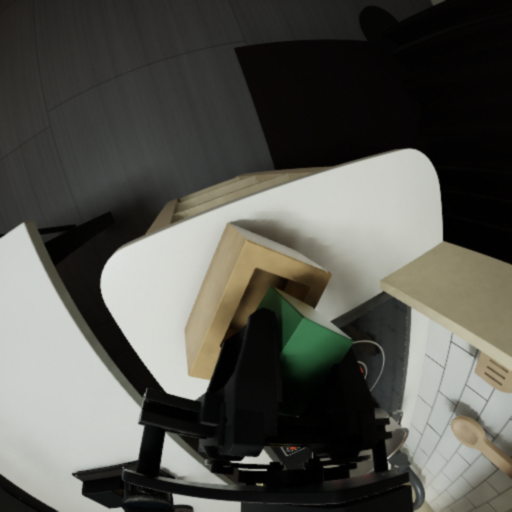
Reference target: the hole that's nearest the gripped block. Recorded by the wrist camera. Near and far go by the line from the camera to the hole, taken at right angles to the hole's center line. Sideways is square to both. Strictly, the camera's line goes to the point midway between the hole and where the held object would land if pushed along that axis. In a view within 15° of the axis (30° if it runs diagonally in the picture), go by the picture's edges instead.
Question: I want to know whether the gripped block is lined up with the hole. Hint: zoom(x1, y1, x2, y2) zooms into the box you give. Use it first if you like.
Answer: zoom(170, 210, 360, 400)
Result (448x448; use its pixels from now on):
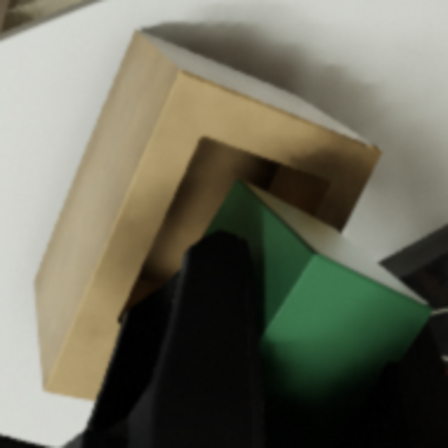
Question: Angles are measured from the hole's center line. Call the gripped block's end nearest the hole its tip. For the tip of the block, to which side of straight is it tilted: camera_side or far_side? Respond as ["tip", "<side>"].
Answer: ["tip", "far_side"]
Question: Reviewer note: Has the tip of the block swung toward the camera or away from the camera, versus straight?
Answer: The tip has swung 7° away from the camera.
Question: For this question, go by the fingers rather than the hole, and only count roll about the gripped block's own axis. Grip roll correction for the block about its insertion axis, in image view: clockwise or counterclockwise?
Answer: counterclockwise
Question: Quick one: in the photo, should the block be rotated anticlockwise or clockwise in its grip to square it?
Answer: It should be rotated anticlockwise in its grip.
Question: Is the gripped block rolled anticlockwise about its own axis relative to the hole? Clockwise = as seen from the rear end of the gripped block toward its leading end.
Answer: No
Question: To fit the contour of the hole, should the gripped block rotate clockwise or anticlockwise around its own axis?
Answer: Anticlockwise
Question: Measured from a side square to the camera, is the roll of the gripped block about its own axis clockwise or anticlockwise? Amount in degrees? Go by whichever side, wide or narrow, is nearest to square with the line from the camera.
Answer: 28° anticlockwise
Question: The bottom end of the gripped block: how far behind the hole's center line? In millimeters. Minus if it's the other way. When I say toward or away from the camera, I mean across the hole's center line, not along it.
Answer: +5
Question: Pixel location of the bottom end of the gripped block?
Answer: (239, 283)
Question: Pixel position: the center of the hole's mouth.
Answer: (224, 254)
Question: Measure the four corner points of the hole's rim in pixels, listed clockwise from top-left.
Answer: (201, 134), (331, 181), (243, 348), (116, 323)
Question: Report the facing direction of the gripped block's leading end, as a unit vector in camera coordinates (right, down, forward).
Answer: [-0.24, -0.17, 0.96]
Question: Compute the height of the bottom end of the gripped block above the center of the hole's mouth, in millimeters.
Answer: 5
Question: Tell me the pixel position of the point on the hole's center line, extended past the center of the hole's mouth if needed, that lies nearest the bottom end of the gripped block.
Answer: (232, 265)
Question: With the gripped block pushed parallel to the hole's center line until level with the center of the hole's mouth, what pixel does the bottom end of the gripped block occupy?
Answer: (232, 271)
